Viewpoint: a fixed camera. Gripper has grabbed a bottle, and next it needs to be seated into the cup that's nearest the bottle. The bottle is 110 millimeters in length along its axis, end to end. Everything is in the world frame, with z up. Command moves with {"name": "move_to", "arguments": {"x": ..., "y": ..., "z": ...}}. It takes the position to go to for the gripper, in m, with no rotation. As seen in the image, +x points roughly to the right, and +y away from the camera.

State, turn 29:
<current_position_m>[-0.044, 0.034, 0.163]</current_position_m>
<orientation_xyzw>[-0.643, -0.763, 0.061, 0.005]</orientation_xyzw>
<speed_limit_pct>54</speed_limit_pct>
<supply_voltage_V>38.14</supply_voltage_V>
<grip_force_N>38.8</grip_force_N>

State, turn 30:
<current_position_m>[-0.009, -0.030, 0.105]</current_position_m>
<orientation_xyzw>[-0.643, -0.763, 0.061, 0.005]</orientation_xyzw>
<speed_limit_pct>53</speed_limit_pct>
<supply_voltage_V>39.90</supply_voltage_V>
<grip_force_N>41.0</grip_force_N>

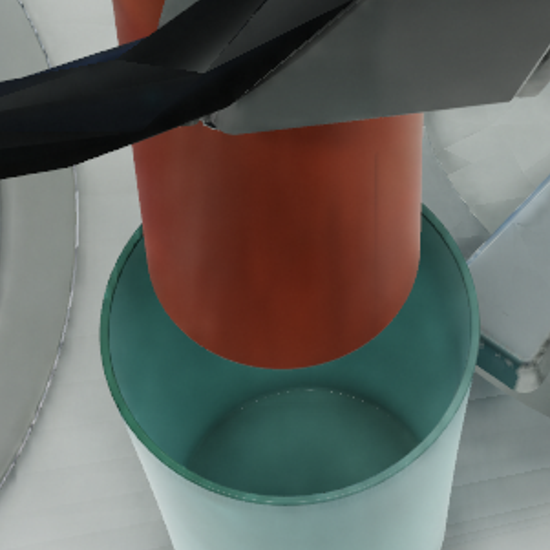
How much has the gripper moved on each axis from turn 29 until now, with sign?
[0.035, -0.064, -0.058]

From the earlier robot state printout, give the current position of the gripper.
[-0.009, -0.030, 0.105]

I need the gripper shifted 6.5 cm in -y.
{"name": "move_to", "arguments": {"x": -0.009, "y": -0.095, "z": 0.105}}

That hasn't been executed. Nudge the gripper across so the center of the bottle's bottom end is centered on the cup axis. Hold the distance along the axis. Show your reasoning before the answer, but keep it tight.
Now at [-0.009, -0.030, 0.105]
Move by [0.001, -0.008, 0.000]
x: -0.009 + 0.001 = -0.008
y: -0.030 - 0.008 = -0.038
z: 0.105 + 0.000 = 0.105
Final answer: {"name": "move_to", "arguments": {"x": -0.008, "y": -0.038, "z": 0.105}}
